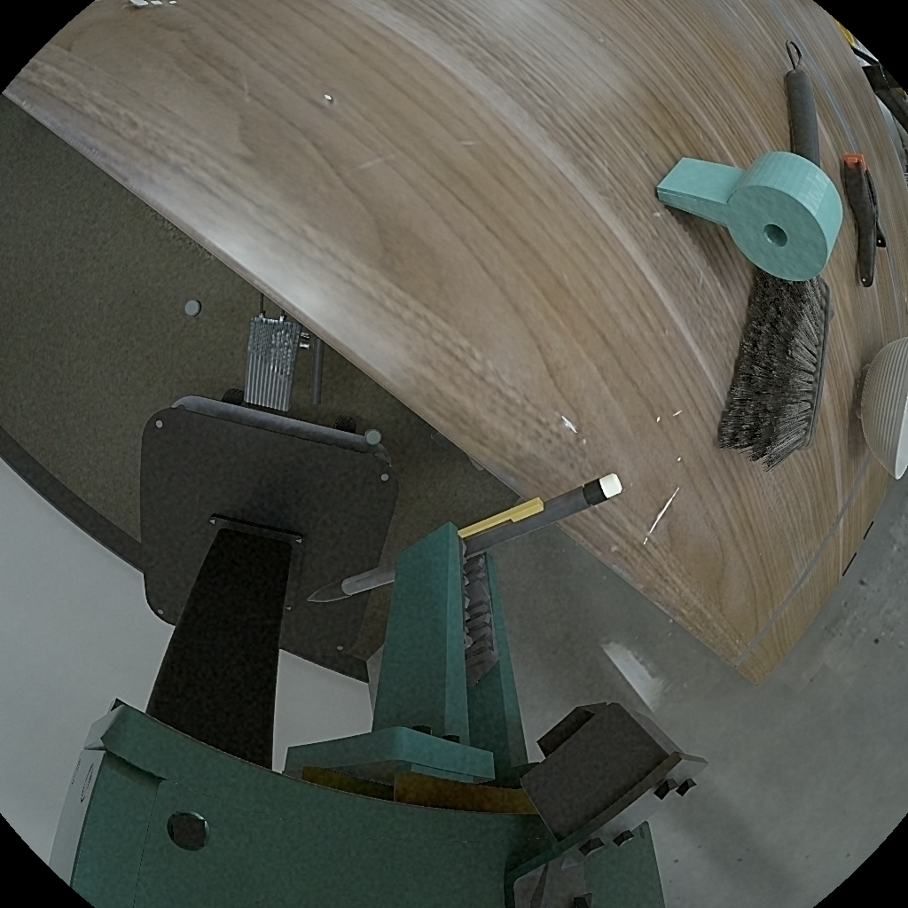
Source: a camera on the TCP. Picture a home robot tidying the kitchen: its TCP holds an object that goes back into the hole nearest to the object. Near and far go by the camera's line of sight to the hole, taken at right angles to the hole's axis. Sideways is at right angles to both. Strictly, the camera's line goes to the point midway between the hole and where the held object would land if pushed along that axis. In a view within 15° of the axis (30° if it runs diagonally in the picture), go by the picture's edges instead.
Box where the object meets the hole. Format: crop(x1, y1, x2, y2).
crop(360, 130, 890, 660)
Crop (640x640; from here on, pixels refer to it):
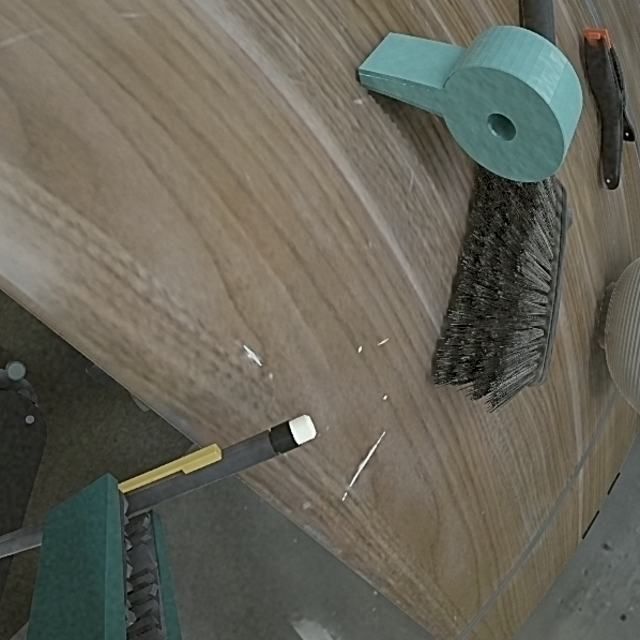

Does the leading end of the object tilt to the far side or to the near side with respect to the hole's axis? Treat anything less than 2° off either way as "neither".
near side

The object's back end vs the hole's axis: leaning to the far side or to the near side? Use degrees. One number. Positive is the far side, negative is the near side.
15

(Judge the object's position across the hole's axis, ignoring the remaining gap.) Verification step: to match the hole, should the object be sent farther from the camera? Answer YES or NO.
NO

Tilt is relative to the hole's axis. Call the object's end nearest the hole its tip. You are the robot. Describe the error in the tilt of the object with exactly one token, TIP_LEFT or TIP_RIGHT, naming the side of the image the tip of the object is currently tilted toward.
TIP_RIGHT

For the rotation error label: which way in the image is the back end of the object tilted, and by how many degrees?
Left, 27°

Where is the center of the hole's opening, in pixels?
(501, 127)

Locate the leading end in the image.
(312, 424)

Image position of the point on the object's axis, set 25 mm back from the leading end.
(225, 462)

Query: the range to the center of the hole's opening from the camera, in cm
17.8 cm

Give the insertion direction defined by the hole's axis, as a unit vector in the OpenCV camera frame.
[0.64, -0.76, -0.09]

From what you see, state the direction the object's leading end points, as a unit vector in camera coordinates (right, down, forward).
[0.79, -0.42, -0.44]

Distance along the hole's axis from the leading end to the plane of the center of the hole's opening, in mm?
117 mm

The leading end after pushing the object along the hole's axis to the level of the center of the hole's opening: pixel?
(504, 134)
